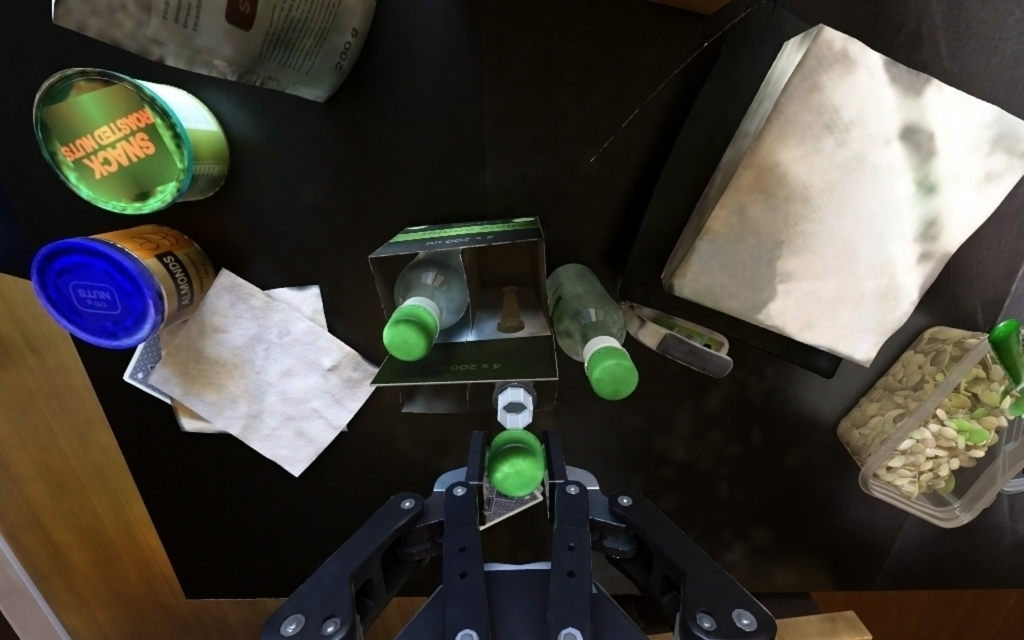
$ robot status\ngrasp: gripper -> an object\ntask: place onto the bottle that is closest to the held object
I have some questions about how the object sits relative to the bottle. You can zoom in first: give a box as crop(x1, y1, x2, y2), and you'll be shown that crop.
crop(470, 370, 600, 500)
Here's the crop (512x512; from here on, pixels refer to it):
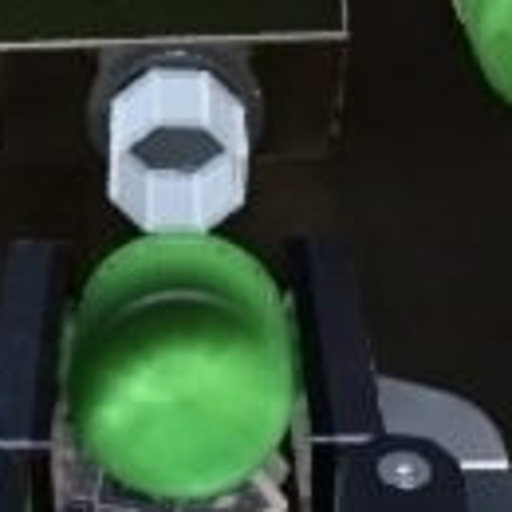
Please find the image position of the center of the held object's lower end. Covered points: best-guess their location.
[180, 332]
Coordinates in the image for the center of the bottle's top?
[178, 176]
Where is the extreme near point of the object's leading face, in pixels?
[178, 229]
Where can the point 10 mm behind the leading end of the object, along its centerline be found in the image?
[181, 370]
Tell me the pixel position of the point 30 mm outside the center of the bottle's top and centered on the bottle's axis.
[182, 318]
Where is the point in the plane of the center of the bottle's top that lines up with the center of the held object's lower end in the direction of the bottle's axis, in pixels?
[176, 166]
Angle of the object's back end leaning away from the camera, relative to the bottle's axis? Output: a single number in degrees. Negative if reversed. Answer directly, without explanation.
-15
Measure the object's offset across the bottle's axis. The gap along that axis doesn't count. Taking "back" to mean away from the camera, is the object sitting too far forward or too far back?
too far forward
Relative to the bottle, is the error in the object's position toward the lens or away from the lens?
Toward the lens
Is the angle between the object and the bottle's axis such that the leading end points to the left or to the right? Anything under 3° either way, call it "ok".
ok
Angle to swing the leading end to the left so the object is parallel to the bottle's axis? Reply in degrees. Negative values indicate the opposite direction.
0
